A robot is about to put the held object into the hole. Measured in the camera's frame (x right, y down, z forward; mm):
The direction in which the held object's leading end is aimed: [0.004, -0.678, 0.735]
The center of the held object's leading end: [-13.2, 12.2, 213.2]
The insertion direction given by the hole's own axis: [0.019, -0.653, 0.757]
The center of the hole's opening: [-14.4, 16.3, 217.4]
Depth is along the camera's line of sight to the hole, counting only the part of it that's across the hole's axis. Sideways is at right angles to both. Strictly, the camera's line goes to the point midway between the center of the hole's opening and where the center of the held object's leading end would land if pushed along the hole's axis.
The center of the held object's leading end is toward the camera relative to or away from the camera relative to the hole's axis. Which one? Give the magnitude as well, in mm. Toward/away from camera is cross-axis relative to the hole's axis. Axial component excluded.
Toward, 5.9 mm
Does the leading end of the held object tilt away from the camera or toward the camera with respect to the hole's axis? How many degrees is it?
Toward, 2 degrees
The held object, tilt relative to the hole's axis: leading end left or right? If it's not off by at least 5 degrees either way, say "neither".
neither
